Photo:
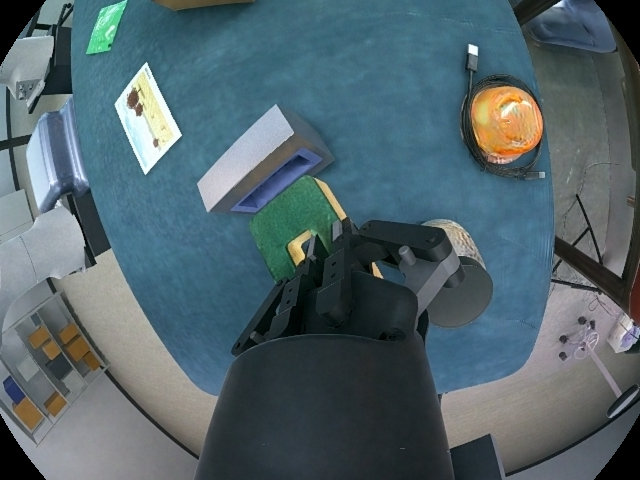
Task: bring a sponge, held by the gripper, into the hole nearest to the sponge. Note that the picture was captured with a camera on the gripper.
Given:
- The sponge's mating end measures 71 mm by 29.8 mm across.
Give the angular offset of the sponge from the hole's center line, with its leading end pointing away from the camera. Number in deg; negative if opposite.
3
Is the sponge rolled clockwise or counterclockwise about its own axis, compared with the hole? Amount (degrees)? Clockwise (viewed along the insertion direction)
2 deg clockwise
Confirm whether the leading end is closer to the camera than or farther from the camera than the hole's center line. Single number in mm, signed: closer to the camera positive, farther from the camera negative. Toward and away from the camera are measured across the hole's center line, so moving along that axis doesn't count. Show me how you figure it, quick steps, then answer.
Leading end at (284, 200), hole at (275, 184)
Gap along the axis ≈ 20.0 mm
Pushed straight in, it lands at (274, 181)
Its miss has a component of 2.7 px closer to the camera
Scale that way ≈ 0.5 px/mm
Offset = 2.7 / 0.5 = 5.4 mm
Answer: 5.4
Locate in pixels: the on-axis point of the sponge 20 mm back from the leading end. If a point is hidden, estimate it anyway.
(294, 219)
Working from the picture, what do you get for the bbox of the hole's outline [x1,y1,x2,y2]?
[237, 154, 314, 207]
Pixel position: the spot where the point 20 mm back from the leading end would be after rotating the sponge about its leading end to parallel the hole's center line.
(294, 219)
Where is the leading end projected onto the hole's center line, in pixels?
(285, 202)
